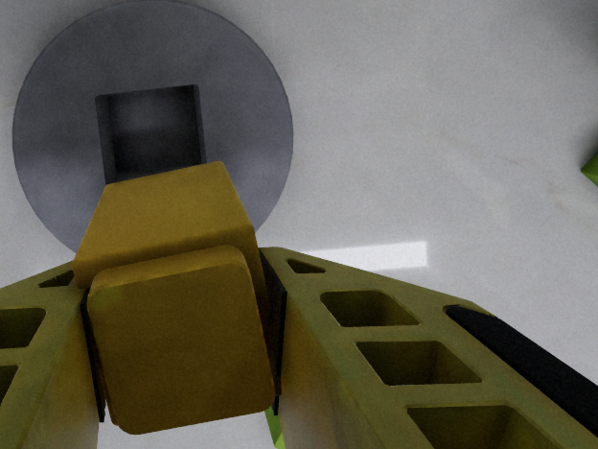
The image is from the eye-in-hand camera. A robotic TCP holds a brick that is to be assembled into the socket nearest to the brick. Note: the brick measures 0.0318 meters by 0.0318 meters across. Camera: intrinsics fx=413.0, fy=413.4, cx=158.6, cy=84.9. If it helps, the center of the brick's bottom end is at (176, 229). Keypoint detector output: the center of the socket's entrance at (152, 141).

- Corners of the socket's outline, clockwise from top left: (94, 95), (198, 83), (209, 186), (107, 197)
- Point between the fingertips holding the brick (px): (178, 257)
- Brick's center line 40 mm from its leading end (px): (181, 335)
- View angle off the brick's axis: 25°
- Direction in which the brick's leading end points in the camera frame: [0.02, -0.10, 0.99]
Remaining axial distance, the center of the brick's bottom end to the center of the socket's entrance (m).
Hard to tell from nearly end-on: probably 0.016 to 0.031 m. A side view would help.
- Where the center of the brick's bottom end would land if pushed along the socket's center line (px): (173, 196)
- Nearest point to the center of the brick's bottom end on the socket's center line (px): (149, 161)
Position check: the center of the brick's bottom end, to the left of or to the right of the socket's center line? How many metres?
Right, 0.007 m
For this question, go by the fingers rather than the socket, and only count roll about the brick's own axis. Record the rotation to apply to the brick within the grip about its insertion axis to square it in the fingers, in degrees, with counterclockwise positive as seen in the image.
-10°
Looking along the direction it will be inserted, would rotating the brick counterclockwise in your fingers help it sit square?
No
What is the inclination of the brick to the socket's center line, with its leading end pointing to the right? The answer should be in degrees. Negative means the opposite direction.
1
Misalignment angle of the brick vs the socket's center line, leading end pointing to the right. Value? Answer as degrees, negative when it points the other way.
1
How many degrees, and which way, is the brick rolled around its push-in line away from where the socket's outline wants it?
6° counterclockwise.
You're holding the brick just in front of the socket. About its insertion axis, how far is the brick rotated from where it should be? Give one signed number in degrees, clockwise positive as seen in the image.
-6°
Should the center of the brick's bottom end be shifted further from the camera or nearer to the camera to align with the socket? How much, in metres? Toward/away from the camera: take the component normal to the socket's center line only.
Nearer, 0.018 m
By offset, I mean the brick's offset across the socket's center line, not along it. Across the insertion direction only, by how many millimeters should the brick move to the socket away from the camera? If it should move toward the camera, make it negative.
-18 mm
